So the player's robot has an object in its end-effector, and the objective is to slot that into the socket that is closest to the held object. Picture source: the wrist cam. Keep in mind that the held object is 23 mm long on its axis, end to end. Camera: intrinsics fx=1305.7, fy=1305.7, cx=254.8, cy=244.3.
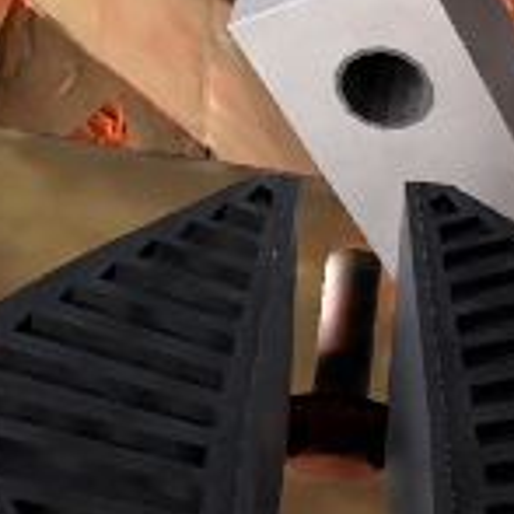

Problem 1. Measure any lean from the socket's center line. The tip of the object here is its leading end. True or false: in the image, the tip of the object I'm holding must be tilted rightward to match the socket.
True
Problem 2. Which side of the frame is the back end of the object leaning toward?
Right
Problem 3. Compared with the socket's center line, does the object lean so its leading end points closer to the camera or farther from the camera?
closer
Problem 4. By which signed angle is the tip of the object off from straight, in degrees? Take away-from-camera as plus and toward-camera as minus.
-19°
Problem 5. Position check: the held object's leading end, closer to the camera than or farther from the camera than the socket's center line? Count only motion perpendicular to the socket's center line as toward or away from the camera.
farther
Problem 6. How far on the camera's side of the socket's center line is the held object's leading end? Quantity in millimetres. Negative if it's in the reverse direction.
-8.1
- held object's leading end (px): (355, 257)
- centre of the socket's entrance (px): (383, 89)
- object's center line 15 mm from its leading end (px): (344, 395)
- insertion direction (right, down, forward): [0.19, -0.69, 0.70]
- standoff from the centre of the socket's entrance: 18.0 mm
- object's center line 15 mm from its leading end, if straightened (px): (333, 367)
